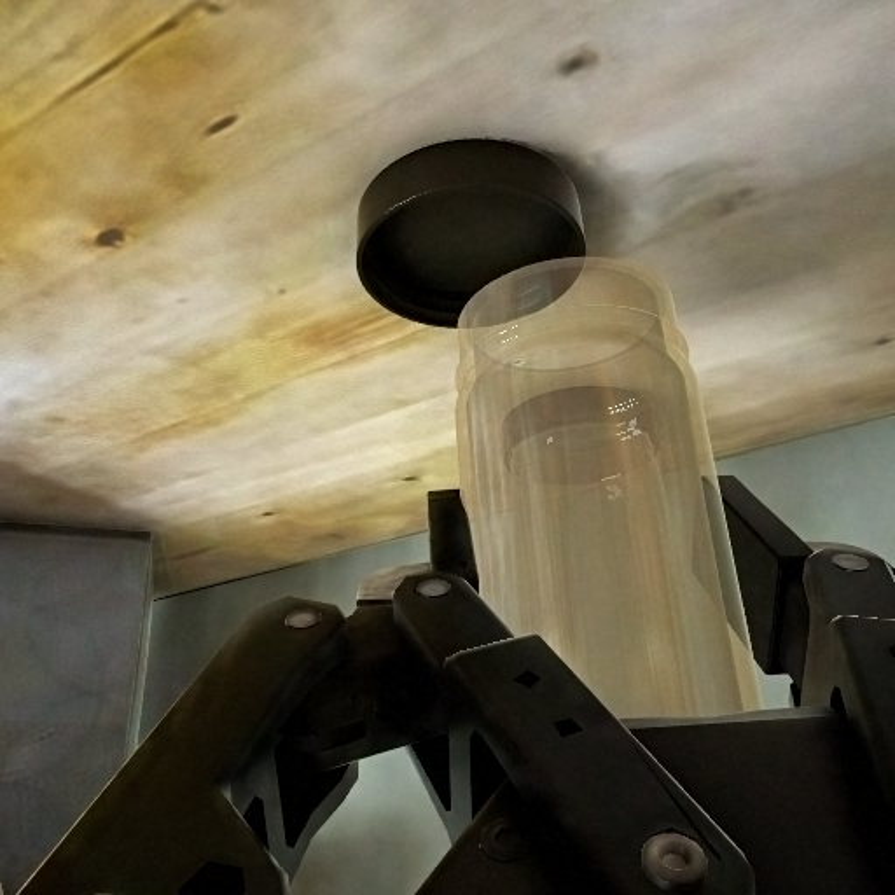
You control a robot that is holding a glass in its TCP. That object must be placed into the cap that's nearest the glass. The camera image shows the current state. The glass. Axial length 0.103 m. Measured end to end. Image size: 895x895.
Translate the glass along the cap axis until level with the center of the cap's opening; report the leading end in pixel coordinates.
[556, 263]
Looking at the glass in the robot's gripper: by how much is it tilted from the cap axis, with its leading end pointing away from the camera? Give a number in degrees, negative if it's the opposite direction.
-1
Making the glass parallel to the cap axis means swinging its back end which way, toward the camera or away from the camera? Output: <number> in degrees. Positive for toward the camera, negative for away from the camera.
1
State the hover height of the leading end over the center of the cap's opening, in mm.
15 mm
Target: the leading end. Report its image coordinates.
[563, 322]
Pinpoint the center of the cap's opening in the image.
[470, 265]
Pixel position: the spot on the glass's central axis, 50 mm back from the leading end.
[594, 553]
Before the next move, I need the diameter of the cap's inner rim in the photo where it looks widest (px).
220 px
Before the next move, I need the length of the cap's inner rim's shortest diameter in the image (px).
136 px
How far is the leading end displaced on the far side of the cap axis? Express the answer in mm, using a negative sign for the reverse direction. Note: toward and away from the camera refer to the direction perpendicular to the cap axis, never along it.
3
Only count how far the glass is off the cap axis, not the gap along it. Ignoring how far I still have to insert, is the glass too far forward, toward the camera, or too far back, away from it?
It's too far back.
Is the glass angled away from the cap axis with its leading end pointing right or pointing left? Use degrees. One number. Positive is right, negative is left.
-1
